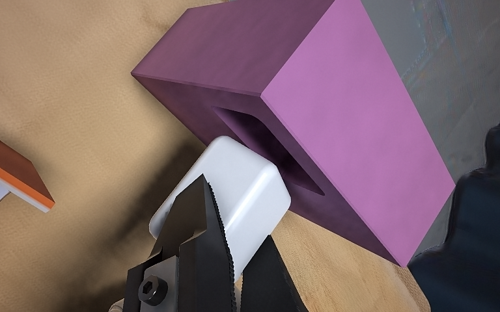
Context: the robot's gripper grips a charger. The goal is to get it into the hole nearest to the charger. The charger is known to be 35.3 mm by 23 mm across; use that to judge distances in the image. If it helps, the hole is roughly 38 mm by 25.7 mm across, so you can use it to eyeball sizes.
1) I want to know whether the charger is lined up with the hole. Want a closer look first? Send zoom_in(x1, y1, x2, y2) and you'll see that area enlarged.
zoom_in(160, 30, 350, 220)
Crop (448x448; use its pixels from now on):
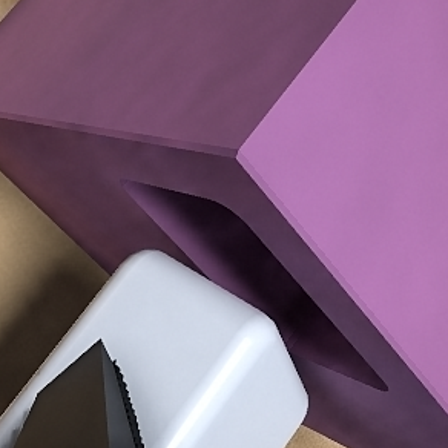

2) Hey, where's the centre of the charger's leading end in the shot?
(237, 321)

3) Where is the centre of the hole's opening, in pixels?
(255, 287)

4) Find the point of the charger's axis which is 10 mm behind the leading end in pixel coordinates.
(195, 378)

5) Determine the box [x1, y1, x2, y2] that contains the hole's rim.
[110, 175, 398, 397]

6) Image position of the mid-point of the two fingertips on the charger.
(161, 407)

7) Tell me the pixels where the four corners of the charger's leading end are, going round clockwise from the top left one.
(147, 234), (280, 313), (316, 397), (205, 327)

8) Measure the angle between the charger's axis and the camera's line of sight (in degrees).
78

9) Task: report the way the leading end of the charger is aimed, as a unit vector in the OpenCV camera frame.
[0.59, -0.78, 0.21]

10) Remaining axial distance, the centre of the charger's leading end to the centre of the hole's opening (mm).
1.9 mm

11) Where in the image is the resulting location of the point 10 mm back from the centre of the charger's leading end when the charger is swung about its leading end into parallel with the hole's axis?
(195, 378)

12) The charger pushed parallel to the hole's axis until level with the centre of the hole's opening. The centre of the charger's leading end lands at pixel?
(245, 311)

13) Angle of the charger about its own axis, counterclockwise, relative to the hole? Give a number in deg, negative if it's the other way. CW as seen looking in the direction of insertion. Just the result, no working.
-29

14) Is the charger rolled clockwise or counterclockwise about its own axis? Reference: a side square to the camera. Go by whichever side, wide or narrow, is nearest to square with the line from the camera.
counterclockwise

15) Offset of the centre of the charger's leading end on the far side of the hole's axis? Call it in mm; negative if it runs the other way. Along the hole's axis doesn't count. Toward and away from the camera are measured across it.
14.3
